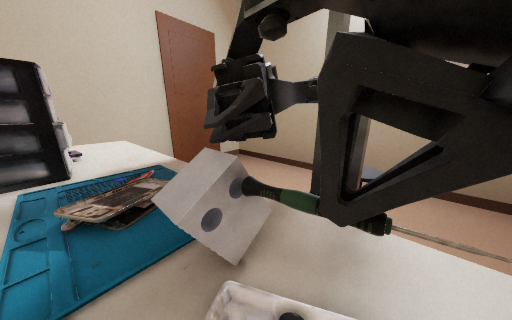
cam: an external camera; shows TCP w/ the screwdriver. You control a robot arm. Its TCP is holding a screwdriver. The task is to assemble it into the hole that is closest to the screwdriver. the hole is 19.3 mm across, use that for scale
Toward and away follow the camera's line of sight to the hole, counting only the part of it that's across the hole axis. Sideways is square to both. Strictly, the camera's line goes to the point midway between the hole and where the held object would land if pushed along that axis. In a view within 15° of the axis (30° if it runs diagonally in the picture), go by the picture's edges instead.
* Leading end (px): (246, 185)
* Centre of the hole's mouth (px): (238, 187)
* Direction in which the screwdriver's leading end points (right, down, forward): [-0.77, -0.12, 0.62]
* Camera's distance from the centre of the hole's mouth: 15.3 cm
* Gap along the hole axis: 3.5 mm
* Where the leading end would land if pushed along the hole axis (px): (244, 184)
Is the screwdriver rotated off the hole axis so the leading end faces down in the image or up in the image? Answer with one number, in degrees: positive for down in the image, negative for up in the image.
5.1
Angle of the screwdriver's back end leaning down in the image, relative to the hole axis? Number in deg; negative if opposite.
-5.1
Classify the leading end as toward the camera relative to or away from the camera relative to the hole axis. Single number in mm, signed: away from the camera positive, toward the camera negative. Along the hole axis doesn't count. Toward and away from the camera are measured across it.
5.3
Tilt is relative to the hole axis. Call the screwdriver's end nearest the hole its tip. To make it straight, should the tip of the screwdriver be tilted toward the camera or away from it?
The tip should be tilted 1.6° away from the camera.
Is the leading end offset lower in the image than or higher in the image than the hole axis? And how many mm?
Higher, 4.8 mm
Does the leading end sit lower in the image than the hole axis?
No
